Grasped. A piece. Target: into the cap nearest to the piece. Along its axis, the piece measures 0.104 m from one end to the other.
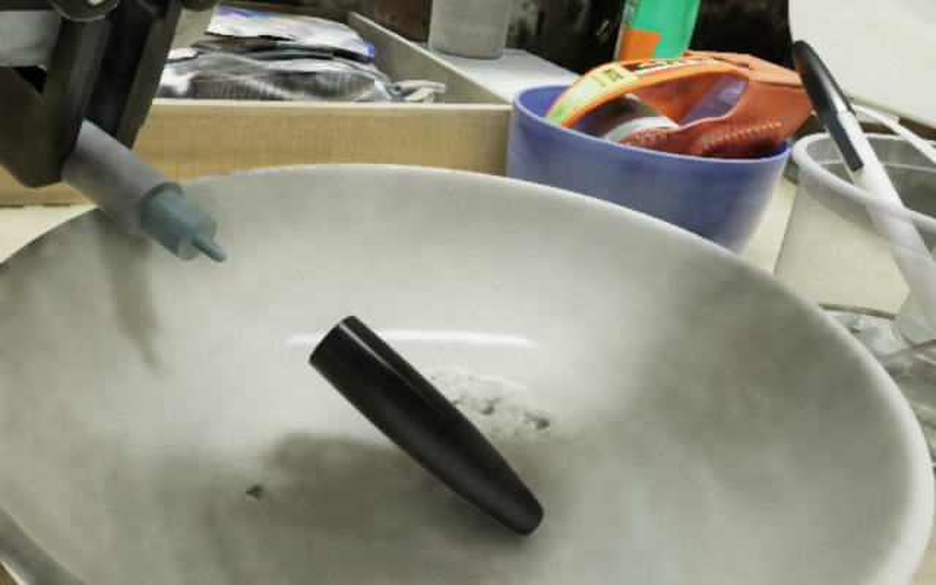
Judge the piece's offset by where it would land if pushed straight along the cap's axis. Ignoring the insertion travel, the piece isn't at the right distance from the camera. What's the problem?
It's too close to the camera.

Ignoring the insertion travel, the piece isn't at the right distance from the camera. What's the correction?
Move it farther from the camera.

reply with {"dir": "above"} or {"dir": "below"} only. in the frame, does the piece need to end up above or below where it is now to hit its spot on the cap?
{"dir": "above"}

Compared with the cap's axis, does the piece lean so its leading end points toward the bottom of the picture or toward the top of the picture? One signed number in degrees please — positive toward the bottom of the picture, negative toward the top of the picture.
-6

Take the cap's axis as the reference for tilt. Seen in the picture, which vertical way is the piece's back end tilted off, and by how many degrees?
Down, 6°

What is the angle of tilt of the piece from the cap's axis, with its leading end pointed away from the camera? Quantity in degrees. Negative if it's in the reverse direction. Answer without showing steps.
-5

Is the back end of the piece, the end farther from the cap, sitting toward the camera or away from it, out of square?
Away from it
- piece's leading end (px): (225, 259)
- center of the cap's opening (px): (331, 338)
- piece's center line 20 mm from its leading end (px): (143, 200)
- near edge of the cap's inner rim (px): (327, 334)
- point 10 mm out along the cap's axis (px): (292, 303)
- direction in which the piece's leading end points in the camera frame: [0.81, 0.56, -0.16]
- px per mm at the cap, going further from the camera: 1.0
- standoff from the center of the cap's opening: 23.3 mm
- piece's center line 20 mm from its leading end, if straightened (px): (147, 188)
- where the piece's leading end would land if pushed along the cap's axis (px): (318, 344)
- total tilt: 8 degrees
